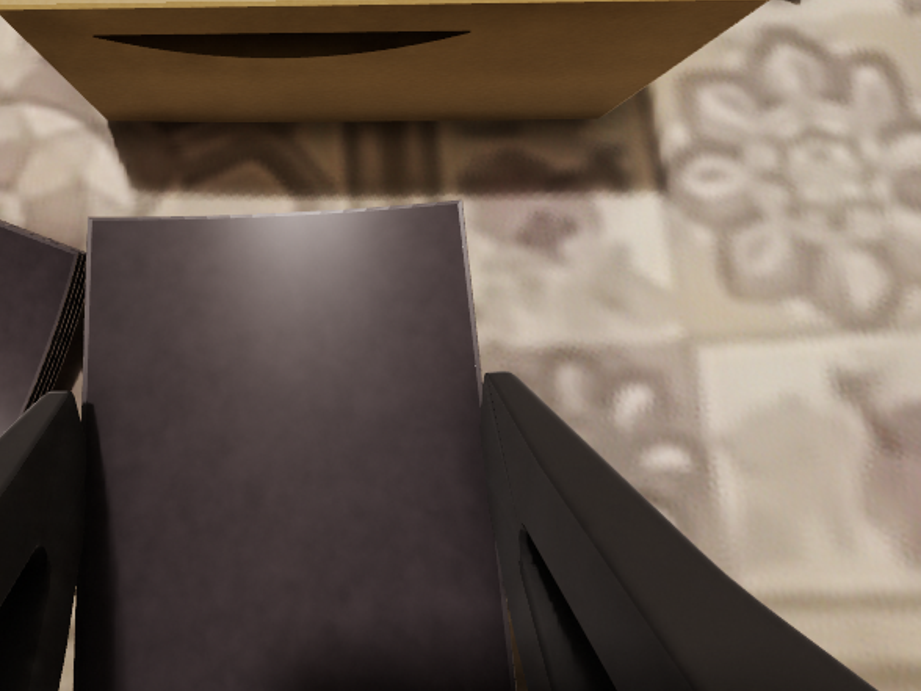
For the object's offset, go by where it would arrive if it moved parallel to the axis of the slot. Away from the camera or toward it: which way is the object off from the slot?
toward
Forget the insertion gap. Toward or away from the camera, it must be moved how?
Away from the camera
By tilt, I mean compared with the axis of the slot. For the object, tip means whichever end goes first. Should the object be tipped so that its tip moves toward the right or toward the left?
Its tip should move toward the right.
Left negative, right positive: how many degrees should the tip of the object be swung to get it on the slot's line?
3°
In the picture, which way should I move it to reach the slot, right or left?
right
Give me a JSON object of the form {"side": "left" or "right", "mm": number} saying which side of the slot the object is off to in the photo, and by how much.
{"side": "left", "mm": 0.8}
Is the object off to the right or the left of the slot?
It's off to the left.
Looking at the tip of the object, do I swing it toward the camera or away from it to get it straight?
Away
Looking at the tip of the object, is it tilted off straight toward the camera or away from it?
Toward
